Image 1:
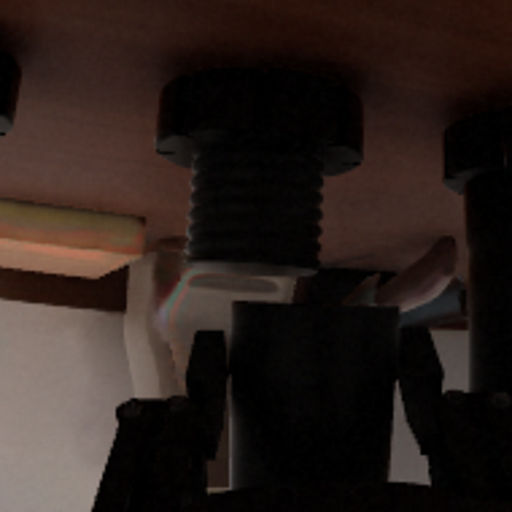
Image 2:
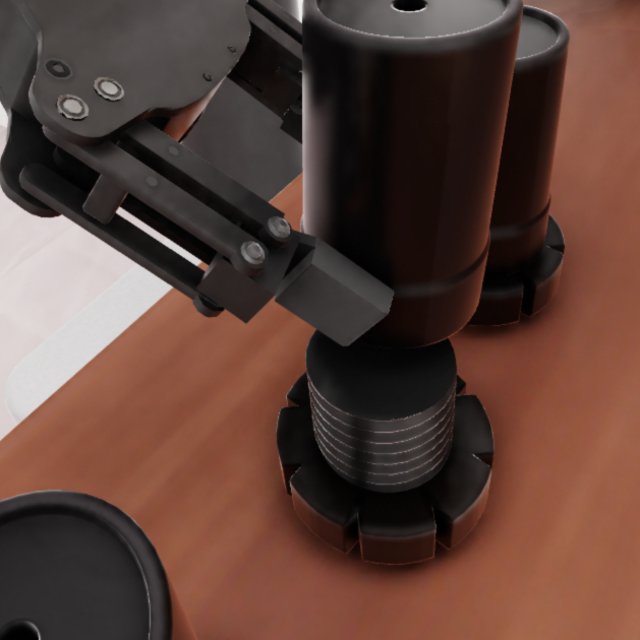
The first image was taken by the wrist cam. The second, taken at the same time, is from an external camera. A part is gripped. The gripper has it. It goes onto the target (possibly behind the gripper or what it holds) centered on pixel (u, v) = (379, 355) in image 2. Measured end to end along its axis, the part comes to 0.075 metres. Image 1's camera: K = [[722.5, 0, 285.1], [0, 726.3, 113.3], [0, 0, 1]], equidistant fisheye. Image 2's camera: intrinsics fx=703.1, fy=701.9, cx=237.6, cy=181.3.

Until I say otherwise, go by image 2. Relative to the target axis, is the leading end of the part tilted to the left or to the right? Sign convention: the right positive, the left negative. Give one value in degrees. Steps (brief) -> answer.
Leading end at (389, 281)
50 mm back along its center line: (401, 109)
If it were straight, that would be at (386, 109)
The difference has a component of 15.1 px to the right
At about 4.96 px/mm, that's 15.1 / 4.96 = 3.0 mm
Its tail end leans asin(3.0 / 50) = 3° that way, so its leading end points to the left
Final answer: -3
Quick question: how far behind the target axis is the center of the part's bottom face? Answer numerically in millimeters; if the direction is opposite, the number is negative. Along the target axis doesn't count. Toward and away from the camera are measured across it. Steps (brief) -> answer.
Image 2: leading end at (389, 281), target at (379, 355)
Image 1: leading end at (315, 303), target at (250, 270)
Let g be the gap along the axis, d the offset away from image 2's camera, and s the offset to the right in image 2
s ≈ 2.8 mm
In image 2 it looks 18.1 mm out along the axis: 0.63 g + 0.78 d - 0.01 s = 18.1
In image 1 it looks 7.8 mm out along the axis: 1.0 g - 0.02 d + 0.09 s = 7.8
Solving: g = 7.9 mm, d = 16.9 mm
Final answer: 16.9
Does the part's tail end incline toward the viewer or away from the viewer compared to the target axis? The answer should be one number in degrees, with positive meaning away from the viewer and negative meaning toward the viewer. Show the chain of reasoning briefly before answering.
Leading end at (389, 281)
50 mm back along its center line: (401, 109)
If it were straight, that would be at (386, 109)
The difference has a component of 0.5 px toward the viewer
At about 2.54 px/mm, that's 0.5 / 2.54 = 0.2 mm
Its tail end leans asin(0.2 / 50) = 0° that way
Final answer: 0
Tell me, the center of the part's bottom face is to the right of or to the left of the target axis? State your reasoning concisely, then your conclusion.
Leading end at (389, 281), target at (379, 355)
Gap along the axis ≈ 8.0 mm
Pushed straight on, it lands at (389, 303)
Its miss has a component of 11.6 px to the right
Scale that way ≈ 4.14 px/mm
Offset = 11.6 / 4.14 = 2.8 mm
Final answer: Right
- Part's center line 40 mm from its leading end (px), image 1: (310, 456)
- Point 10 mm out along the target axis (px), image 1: (248, 308)
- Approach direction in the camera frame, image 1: [0.05, -0.95, 0.31]
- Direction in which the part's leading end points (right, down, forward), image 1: [0.04, -0.97, 0.25]
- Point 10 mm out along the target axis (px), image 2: (378, 327)
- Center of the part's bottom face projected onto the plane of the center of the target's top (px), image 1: (317, 273)
